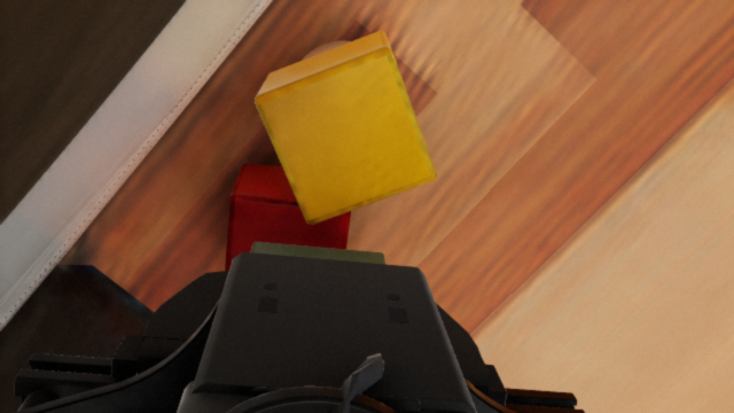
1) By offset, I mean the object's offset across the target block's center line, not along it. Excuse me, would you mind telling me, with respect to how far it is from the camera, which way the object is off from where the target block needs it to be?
Too far from the camera

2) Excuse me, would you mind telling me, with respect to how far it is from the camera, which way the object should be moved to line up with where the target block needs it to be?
Nearer the camera

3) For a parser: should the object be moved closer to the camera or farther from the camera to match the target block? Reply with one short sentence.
It should be moved closer to the camera.

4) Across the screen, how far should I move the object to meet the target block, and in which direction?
7.7 mm to the left

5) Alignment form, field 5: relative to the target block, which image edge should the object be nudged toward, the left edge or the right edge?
Left edge
